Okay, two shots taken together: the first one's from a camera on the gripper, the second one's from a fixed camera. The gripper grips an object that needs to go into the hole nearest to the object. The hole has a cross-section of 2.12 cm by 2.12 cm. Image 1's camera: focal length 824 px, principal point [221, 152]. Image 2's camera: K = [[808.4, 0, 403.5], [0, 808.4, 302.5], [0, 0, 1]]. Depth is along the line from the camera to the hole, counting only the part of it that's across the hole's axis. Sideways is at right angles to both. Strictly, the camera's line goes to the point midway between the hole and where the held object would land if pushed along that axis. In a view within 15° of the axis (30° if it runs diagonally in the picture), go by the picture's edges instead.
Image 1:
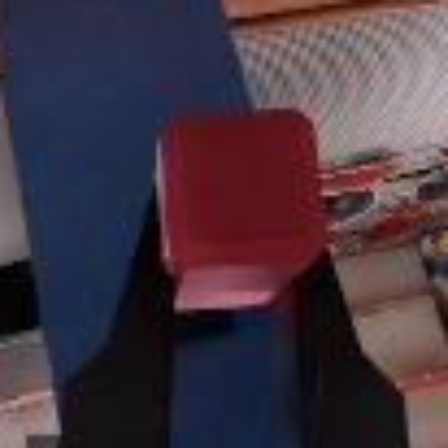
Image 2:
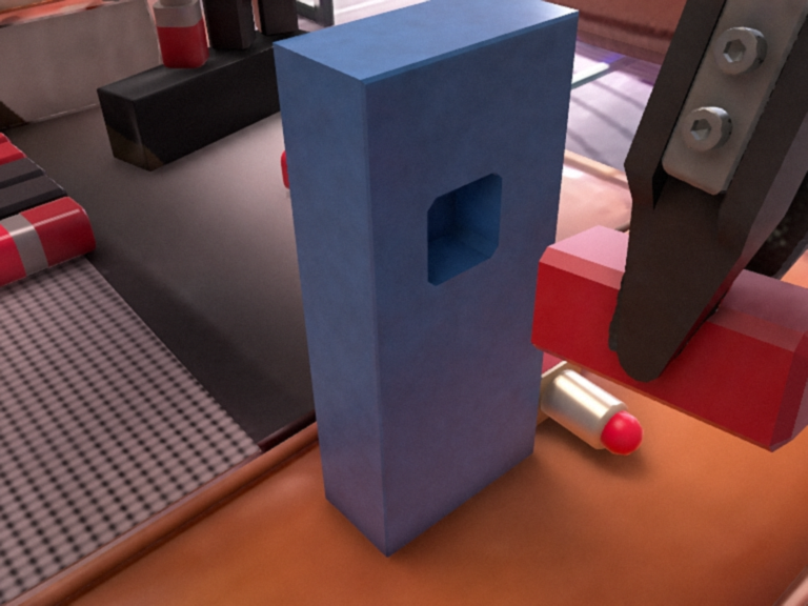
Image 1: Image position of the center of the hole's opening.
[190, 289]
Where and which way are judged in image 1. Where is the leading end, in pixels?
[212, 250]
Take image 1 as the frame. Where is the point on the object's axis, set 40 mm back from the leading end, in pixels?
[239, 194]
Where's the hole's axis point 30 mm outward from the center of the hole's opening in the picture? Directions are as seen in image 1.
[211, 247]
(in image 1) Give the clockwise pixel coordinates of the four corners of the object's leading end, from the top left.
[151, 198], [263, 191], [274, 303], [159, 312]
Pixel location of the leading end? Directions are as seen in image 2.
[568, 286]
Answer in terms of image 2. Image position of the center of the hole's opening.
[465, 229]
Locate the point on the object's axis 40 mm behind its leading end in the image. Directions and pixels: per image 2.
[780, 365]
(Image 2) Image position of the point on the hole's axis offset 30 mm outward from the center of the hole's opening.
[576, 290]
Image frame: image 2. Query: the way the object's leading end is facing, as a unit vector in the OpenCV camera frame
[-0.70, -0.32, 0.63]
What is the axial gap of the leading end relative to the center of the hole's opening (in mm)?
28.2 mm
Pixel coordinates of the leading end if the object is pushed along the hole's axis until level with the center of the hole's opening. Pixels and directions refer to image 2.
[463, 229]
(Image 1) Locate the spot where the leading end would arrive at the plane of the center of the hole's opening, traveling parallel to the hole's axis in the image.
[193, 289]
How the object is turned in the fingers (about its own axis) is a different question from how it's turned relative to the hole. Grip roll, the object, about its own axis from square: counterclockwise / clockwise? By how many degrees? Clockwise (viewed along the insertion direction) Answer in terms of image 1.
Counterclockwise, 7 degrees
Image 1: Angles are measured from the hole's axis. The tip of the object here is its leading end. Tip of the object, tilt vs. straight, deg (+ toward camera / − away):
-7°
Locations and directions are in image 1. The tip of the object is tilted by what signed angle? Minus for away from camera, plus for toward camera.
-7°
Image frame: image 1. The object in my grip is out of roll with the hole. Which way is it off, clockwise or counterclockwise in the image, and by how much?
Clockwise, by 8°.
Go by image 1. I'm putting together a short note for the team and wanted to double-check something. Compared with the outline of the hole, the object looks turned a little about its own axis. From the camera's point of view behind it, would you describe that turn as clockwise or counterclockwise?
Clockwise
